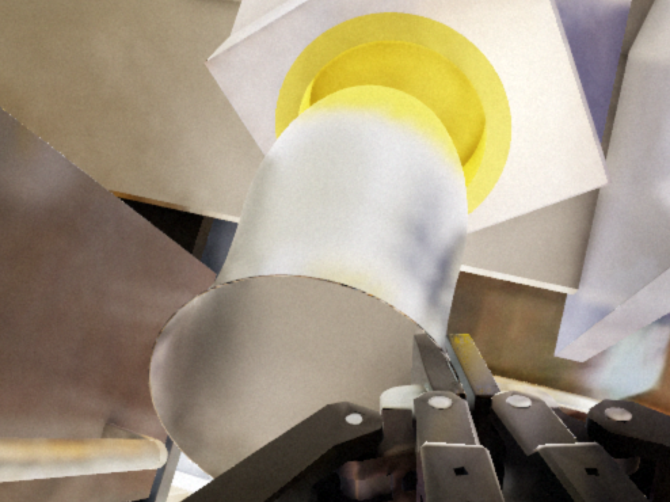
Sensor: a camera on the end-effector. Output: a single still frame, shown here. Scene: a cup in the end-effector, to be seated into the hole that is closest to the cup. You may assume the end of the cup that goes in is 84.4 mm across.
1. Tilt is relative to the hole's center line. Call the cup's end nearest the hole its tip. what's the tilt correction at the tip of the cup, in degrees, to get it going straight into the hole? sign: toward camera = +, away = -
+6°
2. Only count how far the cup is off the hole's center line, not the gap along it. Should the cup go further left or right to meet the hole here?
right
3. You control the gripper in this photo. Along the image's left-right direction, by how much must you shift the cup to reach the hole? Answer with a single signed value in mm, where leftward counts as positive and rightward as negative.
-4.4 mm
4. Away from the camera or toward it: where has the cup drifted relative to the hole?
Away from it
